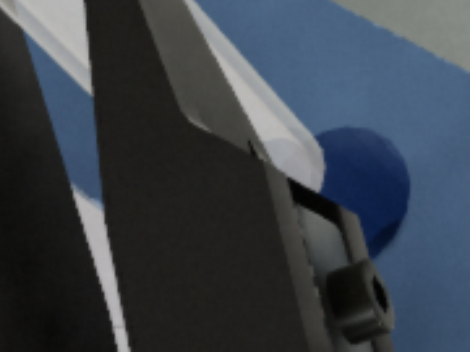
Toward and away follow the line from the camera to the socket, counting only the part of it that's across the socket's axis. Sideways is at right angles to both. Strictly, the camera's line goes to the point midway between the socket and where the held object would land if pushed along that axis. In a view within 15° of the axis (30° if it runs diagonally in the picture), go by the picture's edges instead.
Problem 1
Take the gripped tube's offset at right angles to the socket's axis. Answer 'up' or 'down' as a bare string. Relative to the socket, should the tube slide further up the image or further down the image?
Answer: up

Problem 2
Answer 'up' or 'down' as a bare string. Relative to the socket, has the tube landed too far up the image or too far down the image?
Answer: down
